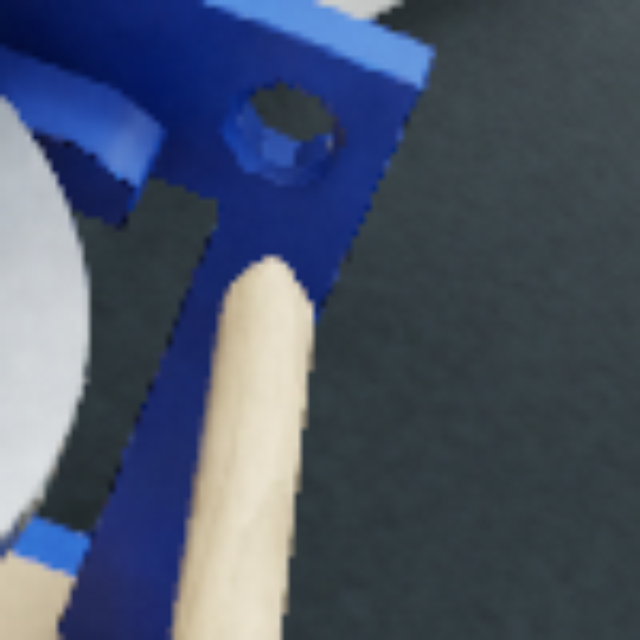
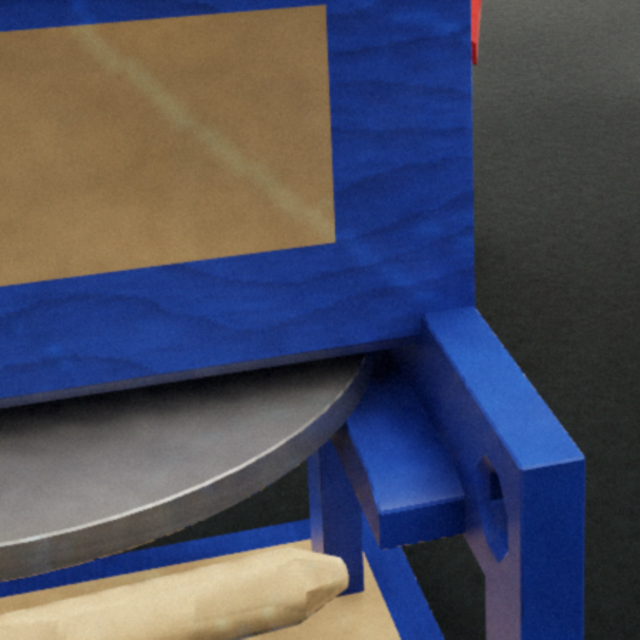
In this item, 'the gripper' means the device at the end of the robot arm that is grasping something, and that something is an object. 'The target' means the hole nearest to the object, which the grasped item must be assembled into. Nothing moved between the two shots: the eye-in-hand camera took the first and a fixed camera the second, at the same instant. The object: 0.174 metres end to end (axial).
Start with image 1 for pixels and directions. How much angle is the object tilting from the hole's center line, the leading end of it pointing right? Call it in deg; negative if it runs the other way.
-8
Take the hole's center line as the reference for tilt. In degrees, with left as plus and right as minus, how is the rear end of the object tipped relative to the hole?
-8°
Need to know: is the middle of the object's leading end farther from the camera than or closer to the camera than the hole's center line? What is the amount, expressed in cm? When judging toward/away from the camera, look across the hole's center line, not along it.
farther, 0.22 cm
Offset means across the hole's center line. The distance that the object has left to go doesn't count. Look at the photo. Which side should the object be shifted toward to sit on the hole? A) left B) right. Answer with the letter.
A
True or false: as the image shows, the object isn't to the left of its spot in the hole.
True
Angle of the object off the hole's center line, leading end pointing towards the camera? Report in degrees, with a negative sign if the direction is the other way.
-3
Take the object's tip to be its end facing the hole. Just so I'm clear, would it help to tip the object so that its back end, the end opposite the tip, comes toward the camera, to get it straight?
No
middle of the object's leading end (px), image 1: (271,272)
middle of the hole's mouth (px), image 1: (284,133)
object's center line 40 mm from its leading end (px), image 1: (233,568)
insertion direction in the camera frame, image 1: [0.28, -0.76, 0.59]
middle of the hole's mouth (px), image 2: (492,508)
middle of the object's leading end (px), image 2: (344,573)
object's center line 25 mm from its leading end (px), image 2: (124,627)
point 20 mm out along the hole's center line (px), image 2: (327,541)
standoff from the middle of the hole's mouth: 1.90 cm
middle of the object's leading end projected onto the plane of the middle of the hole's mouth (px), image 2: (502,540)
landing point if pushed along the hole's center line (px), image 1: (312,162)
